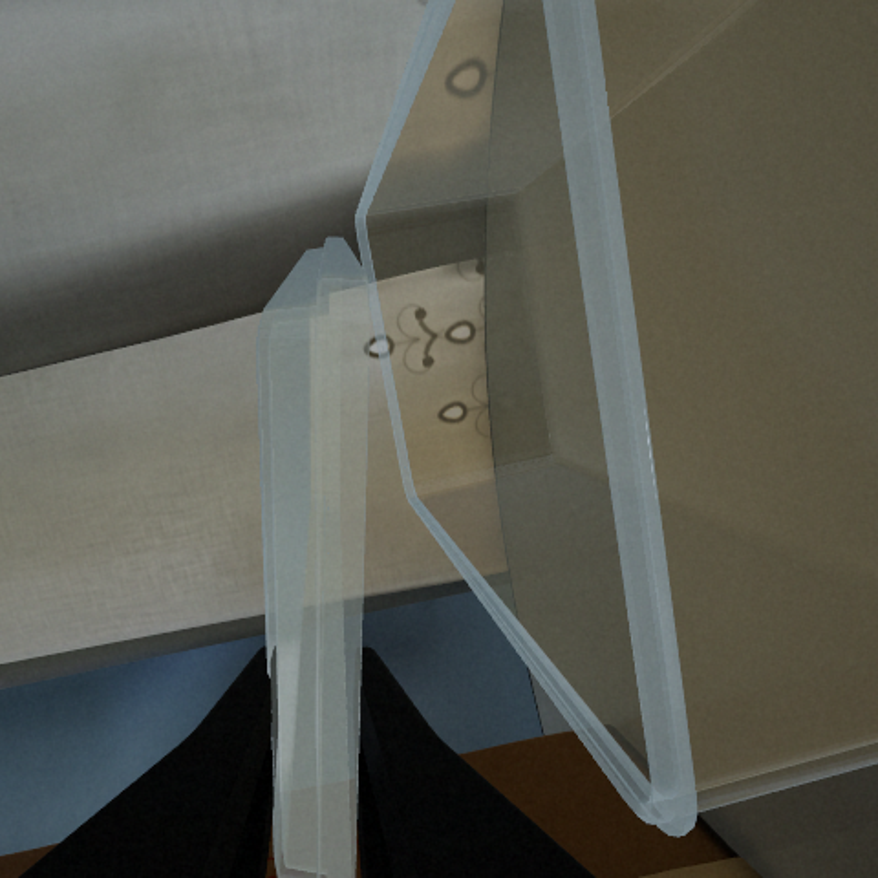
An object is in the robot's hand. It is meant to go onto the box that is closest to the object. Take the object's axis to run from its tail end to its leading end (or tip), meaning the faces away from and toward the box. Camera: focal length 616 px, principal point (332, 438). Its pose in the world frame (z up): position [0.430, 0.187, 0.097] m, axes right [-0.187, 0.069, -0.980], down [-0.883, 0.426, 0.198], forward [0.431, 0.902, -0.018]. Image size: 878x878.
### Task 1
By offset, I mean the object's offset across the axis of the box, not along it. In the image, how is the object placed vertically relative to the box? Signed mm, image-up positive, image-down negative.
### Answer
-18.5 mm
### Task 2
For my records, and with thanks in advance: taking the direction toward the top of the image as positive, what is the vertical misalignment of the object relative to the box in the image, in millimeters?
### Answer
-18.5 mm
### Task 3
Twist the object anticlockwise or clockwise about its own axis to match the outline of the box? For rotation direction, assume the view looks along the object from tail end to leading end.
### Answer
Anticlockwise
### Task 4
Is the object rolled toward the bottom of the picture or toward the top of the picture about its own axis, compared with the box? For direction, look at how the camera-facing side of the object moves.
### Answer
Down
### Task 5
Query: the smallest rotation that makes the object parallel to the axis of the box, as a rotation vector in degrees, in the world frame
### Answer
[-4, -11, 0]
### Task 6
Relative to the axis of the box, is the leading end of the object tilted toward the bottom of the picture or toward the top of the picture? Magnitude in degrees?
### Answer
Down, 12°
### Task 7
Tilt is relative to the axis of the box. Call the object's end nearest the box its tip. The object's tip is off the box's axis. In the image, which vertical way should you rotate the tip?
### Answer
Up
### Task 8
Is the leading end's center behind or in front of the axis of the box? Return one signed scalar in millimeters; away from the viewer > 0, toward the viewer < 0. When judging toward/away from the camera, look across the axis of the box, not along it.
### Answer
29.0
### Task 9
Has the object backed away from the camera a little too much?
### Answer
Yes
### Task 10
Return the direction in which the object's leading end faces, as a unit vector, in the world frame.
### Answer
[-0.19, 0.08, -0.98]
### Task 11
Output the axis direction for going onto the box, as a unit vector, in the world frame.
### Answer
[0.00, 0.00, -1.00]
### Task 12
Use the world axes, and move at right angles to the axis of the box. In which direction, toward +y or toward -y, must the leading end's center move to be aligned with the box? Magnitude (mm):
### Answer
-y, 34.2 mm
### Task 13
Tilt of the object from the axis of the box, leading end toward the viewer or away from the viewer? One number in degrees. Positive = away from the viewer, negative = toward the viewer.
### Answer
-1
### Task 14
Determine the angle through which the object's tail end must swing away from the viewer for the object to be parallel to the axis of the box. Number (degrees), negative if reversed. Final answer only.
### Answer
-1
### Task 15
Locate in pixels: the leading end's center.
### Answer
(345, 456)
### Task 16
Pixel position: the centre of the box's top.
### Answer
(425, 364)
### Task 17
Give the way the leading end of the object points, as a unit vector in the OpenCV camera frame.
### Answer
[1.00, 0.01, 0.01]
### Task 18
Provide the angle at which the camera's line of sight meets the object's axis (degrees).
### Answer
88°
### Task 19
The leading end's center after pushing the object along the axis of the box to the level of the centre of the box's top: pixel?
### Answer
(420, 440)
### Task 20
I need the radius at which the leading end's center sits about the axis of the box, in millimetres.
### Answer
34.4 mm
